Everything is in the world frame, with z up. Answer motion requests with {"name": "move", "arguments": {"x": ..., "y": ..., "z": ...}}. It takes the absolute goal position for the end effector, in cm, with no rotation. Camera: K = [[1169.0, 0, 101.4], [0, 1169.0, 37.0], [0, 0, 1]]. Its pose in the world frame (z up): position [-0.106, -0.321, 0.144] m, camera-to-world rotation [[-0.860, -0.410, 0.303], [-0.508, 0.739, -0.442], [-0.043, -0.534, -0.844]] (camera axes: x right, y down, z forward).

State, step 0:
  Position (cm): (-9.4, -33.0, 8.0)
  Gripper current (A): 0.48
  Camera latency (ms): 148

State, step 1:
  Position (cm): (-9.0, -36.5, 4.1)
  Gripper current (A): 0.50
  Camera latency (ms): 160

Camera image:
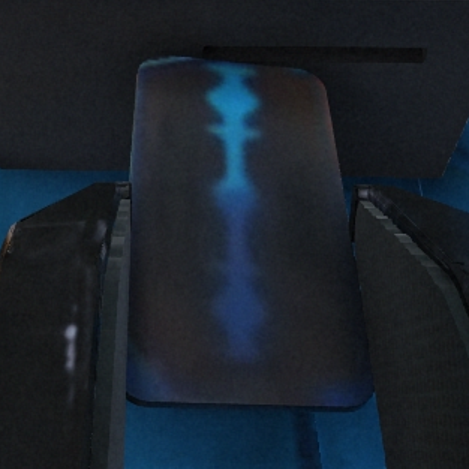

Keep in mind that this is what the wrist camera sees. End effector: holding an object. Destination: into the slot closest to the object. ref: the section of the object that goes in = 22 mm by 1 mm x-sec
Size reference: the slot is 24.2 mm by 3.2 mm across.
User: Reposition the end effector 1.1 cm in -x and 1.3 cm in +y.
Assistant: {"name": "move", "arguments": {"x": -10.1, "y": -35.2, "z": 4.1}}
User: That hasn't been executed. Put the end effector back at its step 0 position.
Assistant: {"name": "move", "arguments": {"x": -9.4, "y": -33.0, "z": 8.0}}
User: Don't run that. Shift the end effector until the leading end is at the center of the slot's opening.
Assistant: {"name": "move", "arguments": {"x": -9.7, "y": -37.0, "z": 4.1}}
